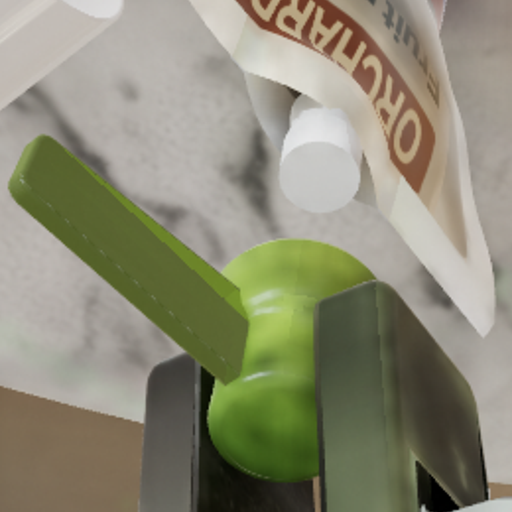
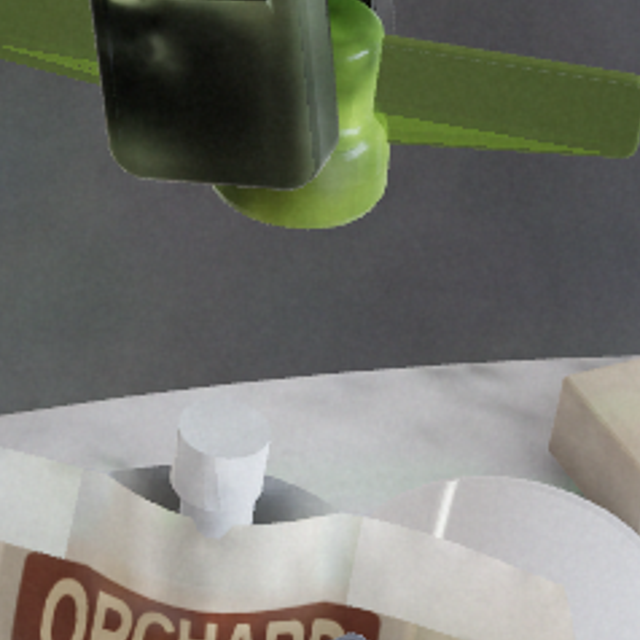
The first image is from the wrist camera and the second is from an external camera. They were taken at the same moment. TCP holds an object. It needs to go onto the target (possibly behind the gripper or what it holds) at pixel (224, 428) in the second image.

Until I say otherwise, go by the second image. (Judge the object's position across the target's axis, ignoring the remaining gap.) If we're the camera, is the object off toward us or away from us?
toward us
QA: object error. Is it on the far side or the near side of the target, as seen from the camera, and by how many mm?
Near side, 2.5 mm
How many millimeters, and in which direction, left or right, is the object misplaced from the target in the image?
2.9 mm, right
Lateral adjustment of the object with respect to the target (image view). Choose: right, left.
Left
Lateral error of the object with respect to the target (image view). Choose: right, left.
Right
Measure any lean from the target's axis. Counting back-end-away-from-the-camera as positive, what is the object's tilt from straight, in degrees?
3.4 degrees
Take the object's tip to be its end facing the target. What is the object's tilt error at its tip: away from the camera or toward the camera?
The tip is off by 3.4° toward the camera.
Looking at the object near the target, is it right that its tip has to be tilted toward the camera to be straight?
No
